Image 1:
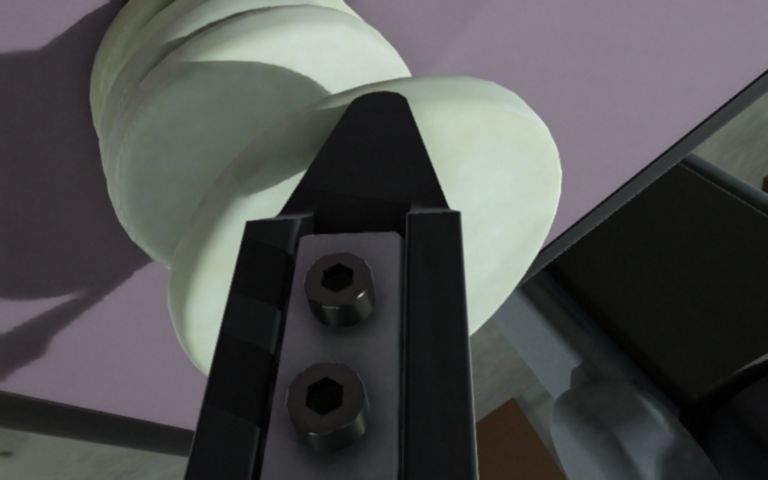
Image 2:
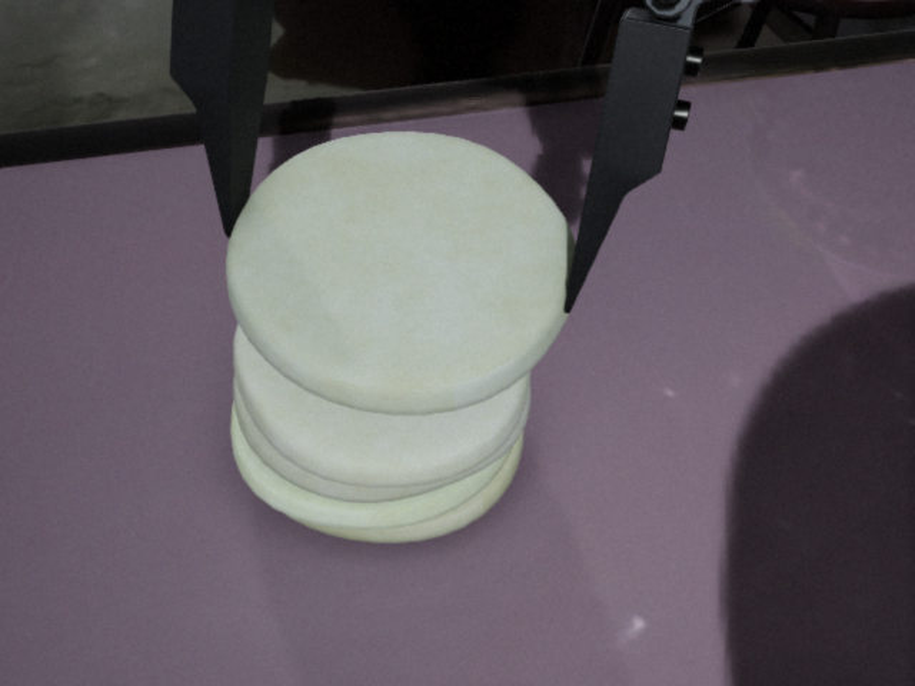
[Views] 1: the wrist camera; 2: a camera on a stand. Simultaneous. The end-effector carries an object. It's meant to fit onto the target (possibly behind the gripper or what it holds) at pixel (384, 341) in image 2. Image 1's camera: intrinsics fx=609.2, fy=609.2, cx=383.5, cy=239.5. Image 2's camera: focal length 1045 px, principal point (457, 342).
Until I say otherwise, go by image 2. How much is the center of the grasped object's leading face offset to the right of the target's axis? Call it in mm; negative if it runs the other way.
4.3
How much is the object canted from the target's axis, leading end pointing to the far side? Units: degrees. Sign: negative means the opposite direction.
1
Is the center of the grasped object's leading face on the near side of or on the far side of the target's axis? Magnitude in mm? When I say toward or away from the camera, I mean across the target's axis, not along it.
8.4 mm to the near side
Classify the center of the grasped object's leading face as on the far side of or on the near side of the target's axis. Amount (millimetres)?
8.4 mm to the near side
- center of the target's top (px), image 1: (293, 180)
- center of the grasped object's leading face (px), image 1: (373, 248)
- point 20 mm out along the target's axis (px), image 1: (322, 238)
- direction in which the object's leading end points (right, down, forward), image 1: [-0.43, -0.66, 0.62]
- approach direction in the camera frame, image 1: [-0.41, -0.67, 0.62]
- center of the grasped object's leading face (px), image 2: (403, 273)
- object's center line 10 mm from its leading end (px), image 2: (403, 241)
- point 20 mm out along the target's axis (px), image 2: (383, 285)
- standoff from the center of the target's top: 32.8 mm
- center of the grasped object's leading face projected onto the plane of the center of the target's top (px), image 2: (402, 368)
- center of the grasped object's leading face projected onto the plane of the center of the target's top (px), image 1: (315, 149)
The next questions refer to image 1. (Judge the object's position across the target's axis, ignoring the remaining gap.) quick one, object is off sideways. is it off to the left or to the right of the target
to the right
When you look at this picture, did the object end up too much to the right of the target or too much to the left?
right
